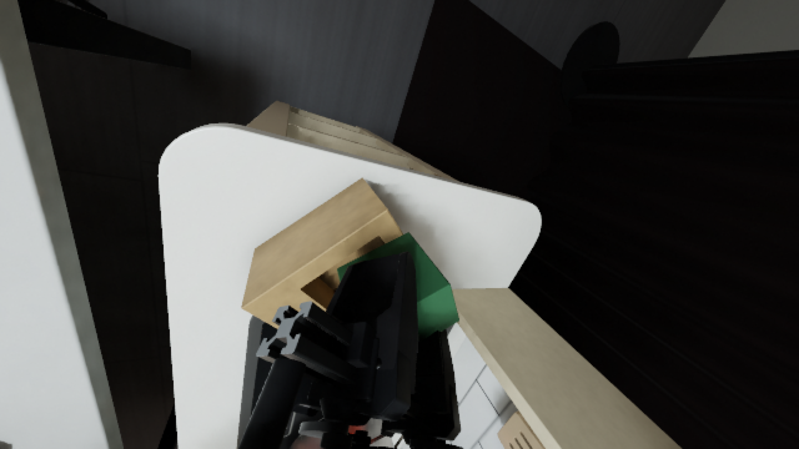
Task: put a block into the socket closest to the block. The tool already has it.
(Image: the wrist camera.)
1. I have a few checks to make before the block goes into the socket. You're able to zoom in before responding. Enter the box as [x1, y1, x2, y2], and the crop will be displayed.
[250, 130, 540, 420]
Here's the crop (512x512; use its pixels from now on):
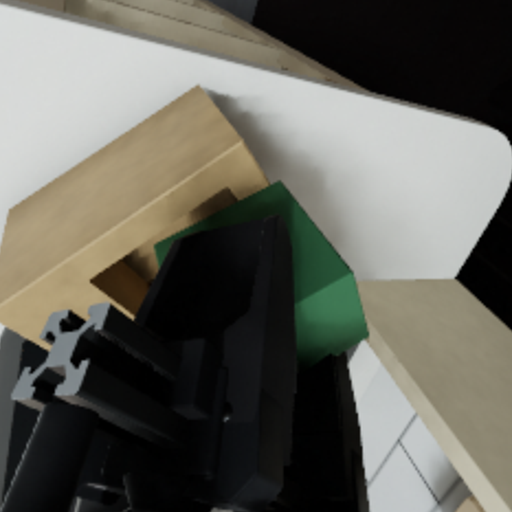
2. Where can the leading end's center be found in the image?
(233,241)
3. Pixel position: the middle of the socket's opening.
(190,264)
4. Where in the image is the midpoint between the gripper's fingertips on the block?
(261,278)
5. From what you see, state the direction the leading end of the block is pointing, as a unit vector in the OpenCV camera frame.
[-0.37, -0.48, 0.80]
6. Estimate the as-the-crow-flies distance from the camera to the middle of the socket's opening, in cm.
12.3 cm
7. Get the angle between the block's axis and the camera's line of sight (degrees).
44°
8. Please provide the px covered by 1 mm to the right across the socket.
3.6
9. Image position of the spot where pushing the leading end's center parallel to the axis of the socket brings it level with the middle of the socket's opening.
(232,239)
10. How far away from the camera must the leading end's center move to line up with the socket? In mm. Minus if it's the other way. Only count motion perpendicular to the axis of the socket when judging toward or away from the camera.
2.5
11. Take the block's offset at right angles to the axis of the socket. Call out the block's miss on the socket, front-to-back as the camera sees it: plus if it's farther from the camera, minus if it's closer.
-2.5 mm
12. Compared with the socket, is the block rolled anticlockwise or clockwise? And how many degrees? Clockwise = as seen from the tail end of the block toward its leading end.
clockwise, 9°
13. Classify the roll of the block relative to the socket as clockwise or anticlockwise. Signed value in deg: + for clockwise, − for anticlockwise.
9
